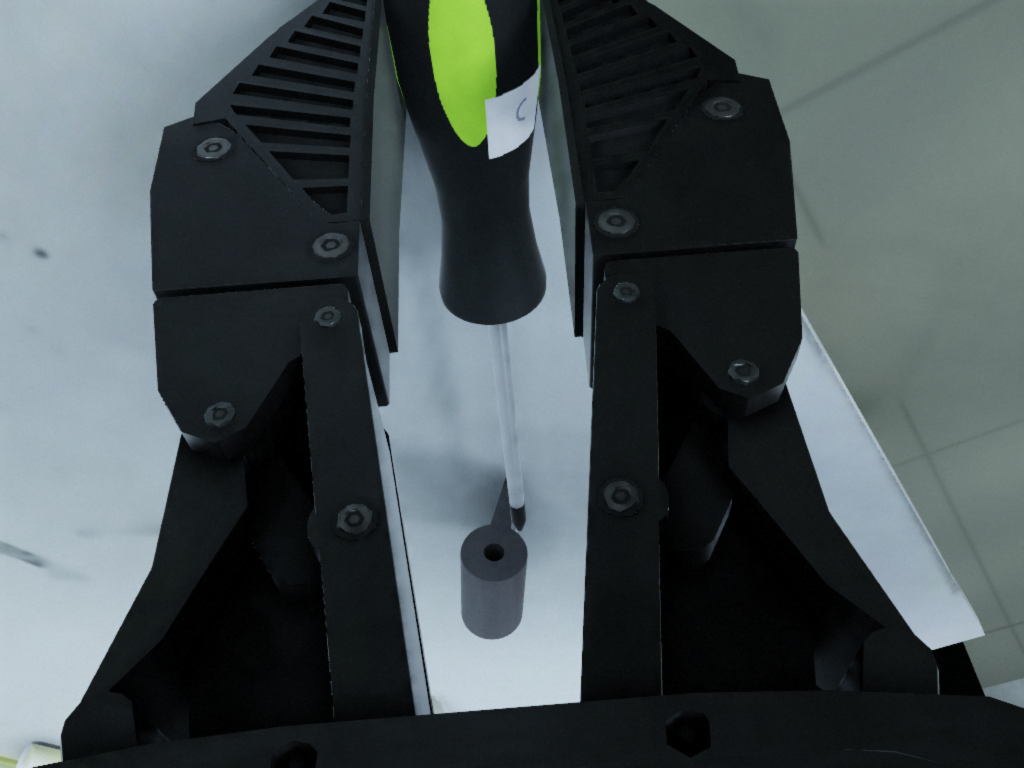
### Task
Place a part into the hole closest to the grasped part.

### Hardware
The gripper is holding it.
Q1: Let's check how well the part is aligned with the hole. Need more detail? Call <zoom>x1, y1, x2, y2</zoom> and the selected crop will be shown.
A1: <zoom>440, 460, 590, 610</zoom>
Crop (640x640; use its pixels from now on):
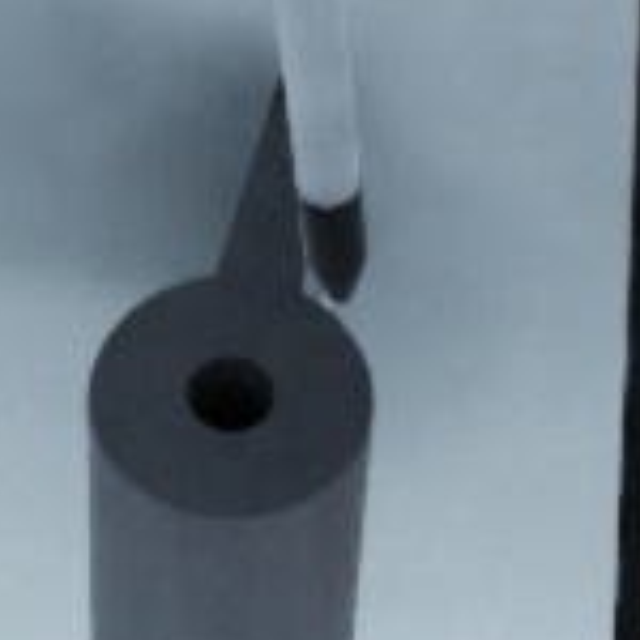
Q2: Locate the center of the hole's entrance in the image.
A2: [230, 393]
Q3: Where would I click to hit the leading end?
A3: [340, 296]
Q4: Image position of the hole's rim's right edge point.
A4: [275, 396]
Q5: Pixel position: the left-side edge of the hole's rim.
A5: [186, 391]
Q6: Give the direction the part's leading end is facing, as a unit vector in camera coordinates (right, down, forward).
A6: [0.06, 0.65, 0.75]
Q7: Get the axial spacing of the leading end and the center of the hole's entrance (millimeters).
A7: 16.5
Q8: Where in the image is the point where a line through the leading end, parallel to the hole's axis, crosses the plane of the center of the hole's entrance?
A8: [331, 417]
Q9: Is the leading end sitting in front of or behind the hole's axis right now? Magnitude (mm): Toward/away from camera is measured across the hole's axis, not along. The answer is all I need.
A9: 1.6 mm in front
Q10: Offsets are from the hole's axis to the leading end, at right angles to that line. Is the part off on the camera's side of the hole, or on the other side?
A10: the camera's side
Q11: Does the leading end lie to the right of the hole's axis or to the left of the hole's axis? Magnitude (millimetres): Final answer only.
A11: 7.7 mm right
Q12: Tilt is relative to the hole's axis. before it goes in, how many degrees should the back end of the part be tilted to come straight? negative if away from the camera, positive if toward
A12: -2°
